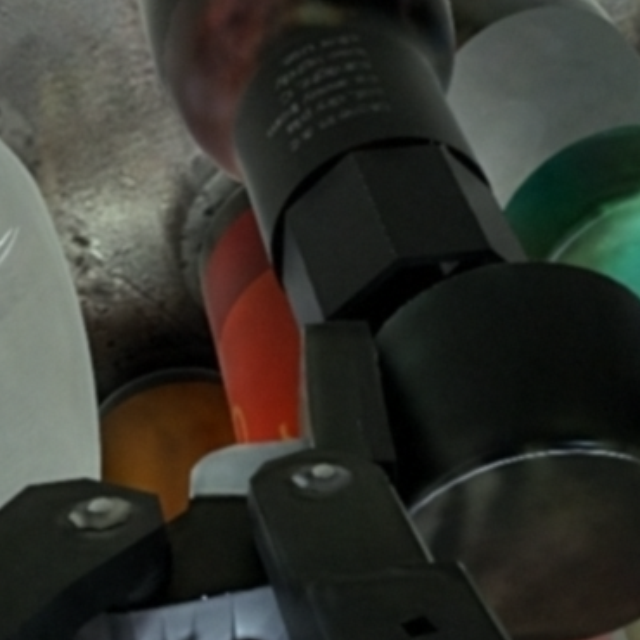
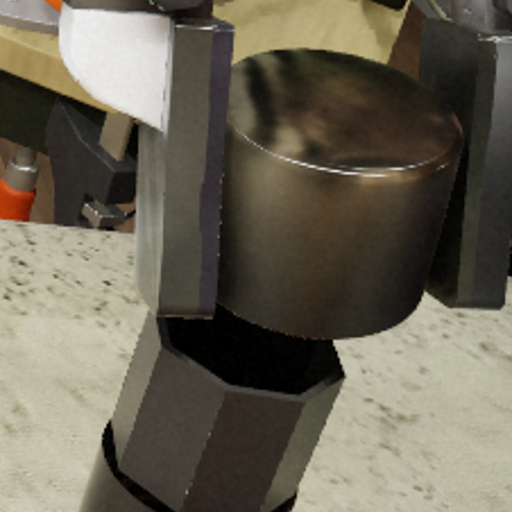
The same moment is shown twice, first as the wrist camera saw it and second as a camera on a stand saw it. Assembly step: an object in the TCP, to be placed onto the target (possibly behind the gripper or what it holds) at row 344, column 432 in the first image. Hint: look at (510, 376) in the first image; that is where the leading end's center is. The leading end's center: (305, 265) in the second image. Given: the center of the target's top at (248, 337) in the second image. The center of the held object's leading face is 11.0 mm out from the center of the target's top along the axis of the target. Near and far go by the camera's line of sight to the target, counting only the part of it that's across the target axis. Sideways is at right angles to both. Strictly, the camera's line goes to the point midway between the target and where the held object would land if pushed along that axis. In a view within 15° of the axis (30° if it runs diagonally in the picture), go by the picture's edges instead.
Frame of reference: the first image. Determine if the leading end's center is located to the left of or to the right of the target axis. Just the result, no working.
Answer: Right
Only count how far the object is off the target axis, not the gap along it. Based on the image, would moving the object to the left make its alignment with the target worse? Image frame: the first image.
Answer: No
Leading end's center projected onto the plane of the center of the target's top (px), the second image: (280, 328)
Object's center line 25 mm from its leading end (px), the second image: (340, 108)
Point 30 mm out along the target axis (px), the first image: (512, 530)
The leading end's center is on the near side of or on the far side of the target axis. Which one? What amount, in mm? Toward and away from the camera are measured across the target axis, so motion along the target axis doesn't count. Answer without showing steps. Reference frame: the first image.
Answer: Near side, 1.2 mm
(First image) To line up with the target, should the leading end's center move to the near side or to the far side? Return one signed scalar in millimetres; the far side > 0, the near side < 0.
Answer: 1.2
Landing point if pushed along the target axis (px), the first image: (481, 314)
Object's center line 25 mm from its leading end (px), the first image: (546, 552)
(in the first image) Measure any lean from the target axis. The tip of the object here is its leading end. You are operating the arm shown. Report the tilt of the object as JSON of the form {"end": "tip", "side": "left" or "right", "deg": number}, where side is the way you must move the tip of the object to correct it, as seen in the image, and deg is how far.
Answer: {"end": "tip", "side": "left", "deg": 10}
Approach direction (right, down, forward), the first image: [-0.19, -0.65, 0.73]
